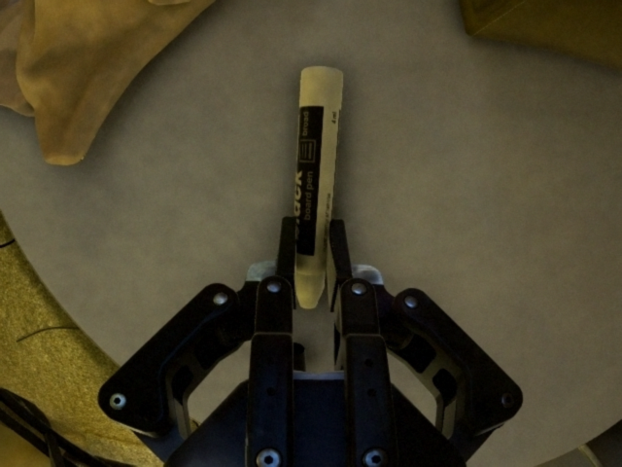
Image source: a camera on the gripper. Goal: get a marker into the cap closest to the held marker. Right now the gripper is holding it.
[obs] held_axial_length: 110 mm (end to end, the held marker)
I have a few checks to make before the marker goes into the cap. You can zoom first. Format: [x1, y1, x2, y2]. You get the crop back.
[240, 210, 440, 410]
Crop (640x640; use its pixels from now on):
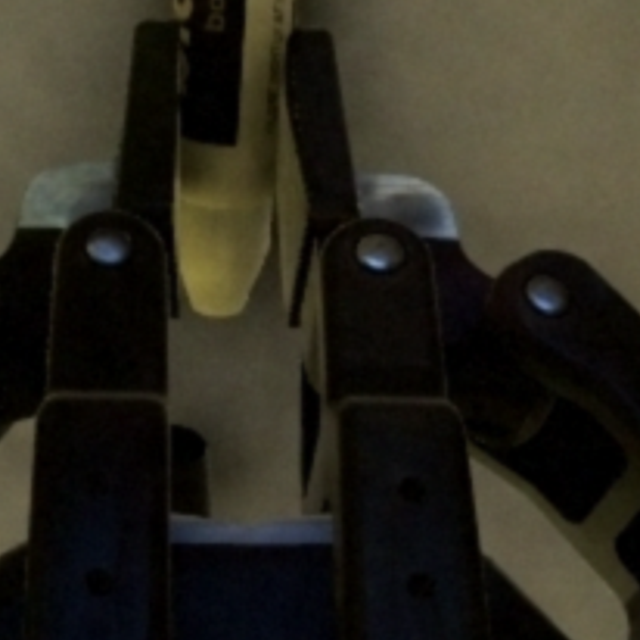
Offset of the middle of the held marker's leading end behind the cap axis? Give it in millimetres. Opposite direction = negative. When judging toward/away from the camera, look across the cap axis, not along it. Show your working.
Leading end at [217, 304], cap at [163, 447]
Gap along the axis ≈ 28.5 mm
Pushed straight in, it lands at [213, 457]
Its miss has a component of 8.9 px toward the viewer
Scale that way ≈ 3.28 px/mm
Offset = 8.9 / 3.28 = 2.7 mm
Answer: -2.7
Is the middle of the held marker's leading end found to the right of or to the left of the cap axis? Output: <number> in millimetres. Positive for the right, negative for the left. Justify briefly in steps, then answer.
Leading end at [217, 304], cap at [163, 447]
Gap along the axis ≈ 28.5 mm
Pushed straight in, it lands at [213, 457]
Its miss has a component of 49.7 px to the right
Scale that way ≈ 5.99 px/mm
Offset = 49.7 / 5.99 = 8.3 mm
Answer: +8.3
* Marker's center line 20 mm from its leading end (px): [224, 183]
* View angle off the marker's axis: 63°
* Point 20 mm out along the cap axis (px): [163, 344]
